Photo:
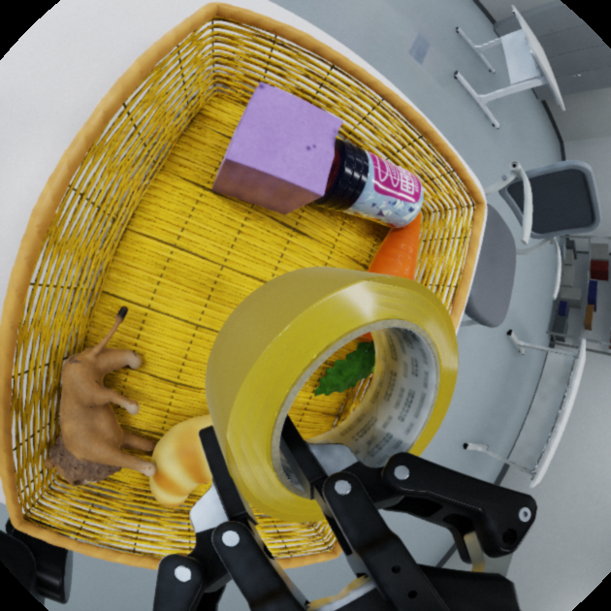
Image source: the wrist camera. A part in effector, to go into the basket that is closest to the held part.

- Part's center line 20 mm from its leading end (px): [337, 395]
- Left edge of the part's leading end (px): [205, 395]
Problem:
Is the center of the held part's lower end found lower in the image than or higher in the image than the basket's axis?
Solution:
Lower
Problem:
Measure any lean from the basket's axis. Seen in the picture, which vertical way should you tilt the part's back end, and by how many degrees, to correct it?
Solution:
Up, 5°
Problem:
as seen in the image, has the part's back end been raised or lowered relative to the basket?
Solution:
it's been lowered.
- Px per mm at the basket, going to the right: 1.8
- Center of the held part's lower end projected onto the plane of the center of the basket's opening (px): [306, 370]
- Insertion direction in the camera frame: [-0.46, -0.12, 0.88]
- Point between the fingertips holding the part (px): [242, 426]
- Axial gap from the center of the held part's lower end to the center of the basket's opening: 0.011 m
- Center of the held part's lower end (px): [316, 377]
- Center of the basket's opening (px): [285, 346]
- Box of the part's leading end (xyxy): [205, 266, 396, 462]
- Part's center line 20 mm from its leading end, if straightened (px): [337, 391]
